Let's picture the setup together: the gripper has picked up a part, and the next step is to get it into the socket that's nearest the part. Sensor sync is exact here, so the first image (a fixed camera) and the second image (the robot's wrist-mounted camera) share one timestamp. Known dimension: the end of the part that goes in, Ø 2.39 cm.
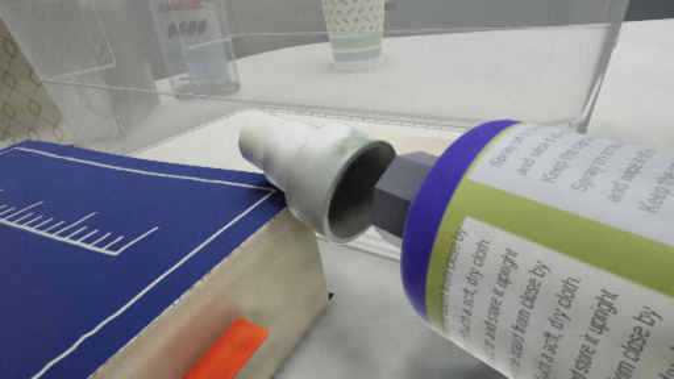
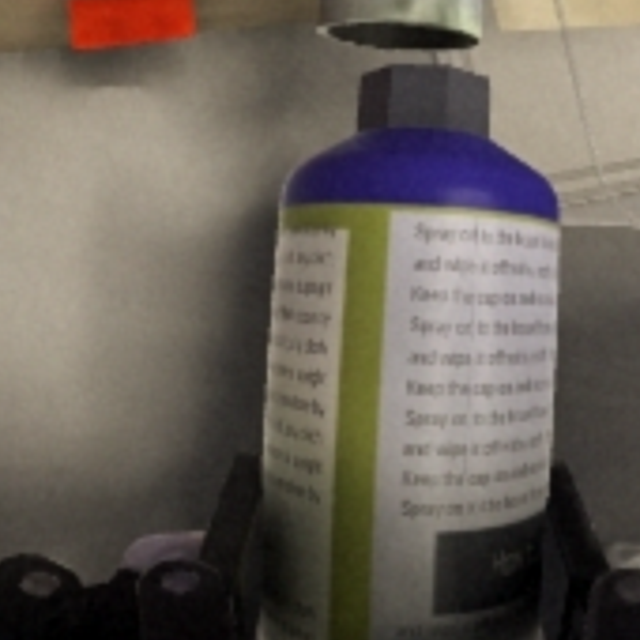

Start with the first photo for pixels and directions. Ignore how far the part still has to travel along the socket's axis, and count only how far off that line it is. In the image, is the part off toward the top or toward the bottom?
Top

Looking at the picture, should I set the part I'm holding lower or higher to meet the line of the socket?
lower

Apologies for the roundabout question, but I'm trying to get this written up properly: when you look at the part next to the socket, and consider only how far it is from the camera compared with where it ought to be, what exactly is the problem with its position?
It's too far from the camera

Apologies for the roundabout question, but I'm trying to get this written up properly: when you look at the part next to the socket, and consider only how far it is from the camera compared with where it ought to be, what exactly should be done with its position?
Move it closer to the camera

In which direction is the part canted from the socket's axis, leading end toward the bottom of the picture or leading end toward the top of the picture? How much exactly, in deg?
4° down

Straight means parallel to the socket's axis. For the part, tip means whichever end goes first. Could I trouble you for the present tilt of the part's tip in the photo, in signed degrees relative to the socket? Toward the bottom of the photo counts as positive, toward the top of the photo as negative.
+4°

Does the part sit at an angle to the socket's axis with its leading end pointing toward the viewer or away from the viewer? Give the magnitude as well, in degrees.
9° away

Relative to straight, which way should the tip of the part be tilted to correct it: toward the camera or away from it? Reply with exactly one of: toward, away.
toward
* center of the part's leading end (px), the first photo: (402, 196)
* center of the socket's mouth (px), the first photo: (363, 194)
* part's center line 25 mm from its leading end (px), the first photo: (488, 231)
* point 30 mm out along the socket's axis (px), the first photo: (462, 249)
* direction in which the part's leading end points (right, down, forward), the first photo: [-0.68, -0.31, 0.67]
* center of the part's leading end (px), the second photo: (427, 84)
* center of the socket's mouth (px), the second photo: (398, 37)
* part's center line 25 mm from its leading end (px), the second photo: (420, 215)
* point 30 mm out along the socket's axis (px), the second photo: (387, 197)
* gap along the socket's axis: 8.2 mm
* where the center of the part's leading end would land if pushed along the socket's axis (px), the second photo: (429, 41)
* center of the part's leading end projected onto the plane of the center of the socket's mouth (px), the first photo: (378, 183)

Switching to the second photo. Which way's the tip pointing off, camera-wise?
Away from the camera.

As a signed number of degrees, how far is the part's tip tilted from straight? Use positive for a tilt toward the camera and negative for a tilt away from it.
-10°

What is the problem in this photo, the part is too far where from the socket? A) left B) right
B

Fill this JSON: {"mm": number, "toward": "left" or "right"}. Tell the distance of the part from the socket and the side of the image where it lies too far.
{"mm": 6.0, "toward": "right"}
